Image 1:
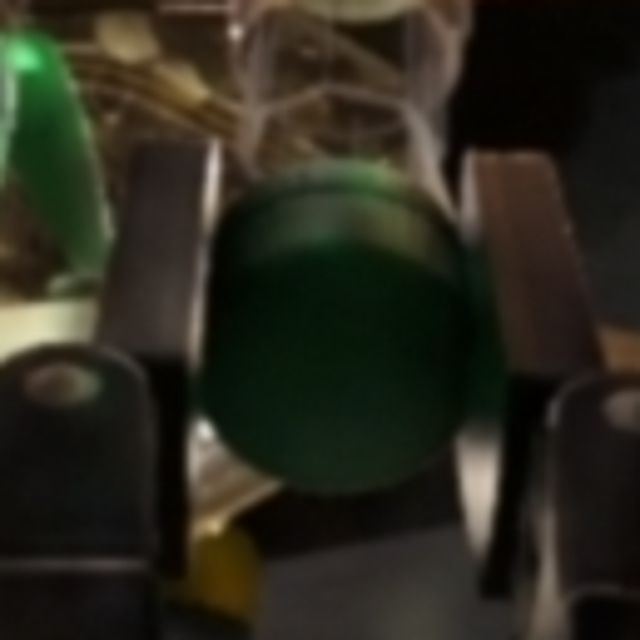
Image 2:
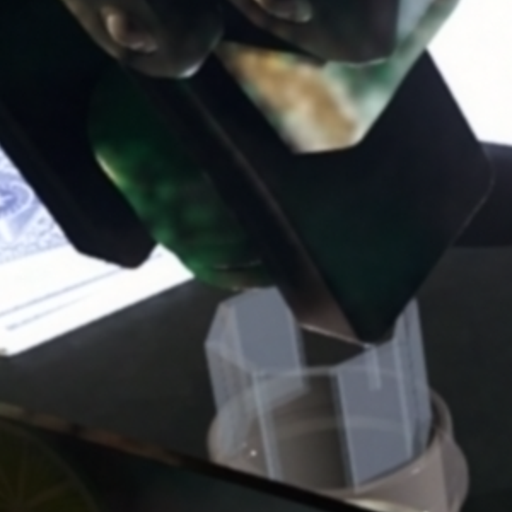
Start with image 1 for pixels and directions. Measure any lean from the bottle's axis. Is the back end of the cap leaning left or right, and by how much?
Right, 2°
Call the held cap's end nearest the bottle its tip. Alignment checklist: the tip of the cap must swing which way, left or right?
right
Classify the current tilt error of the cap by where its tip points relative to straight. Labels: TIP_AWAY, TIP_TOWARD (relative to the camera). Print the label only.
TIP_AWAY
